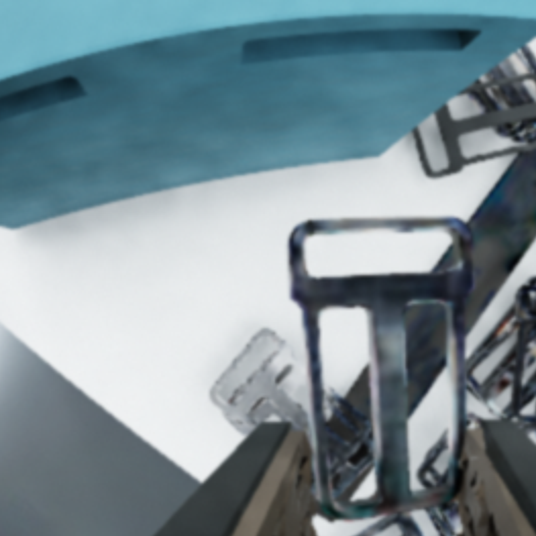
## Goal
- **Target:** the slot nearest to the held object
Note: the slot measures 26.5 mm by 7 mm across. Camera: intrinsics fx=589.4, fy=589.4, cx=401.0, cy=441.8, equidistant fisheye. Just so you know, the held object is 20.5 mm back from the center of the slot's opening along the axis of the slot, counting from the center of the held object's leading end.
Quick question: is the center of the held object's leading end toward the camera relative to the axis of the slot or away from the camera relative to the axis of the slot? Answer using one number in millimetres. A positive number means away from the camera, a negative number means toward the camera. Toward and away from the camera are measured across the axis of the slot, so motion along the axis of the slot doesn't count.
3.2

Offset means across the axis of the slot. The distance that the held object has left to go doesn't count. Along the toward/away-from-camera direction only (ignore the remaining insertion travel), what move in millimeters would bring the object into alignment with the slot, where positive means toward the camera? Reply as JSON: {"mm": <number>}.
{"mm": 3.2}

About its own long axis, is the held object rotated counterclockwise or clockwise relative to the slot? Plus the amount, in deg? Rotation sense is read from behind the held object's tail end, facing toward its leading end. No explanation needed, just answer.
clockwise, 2°

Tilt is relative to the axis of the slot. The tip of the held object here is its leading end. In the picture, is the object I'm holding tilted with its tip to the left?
No

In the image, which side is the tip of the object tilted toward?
Right

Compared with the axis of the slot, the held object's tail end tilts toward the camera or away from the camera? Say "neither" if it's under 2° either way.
neither
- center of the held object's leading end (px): (381, 217)
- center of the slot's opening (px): (362, 42)
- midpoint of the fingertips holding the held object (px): (387, 517)
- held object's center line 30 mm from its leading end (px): (394, 467)
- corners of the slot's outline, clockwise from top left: (242, 41), (484, 30), (461, 50), (241, 64)
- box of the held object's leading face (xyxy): [287, 216, 471, 222]
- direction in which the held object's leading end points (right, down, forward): [-0.04, -0.95, -0.29]
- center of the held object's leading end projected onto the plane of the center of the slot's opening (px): (356, 52)
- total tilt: 6°
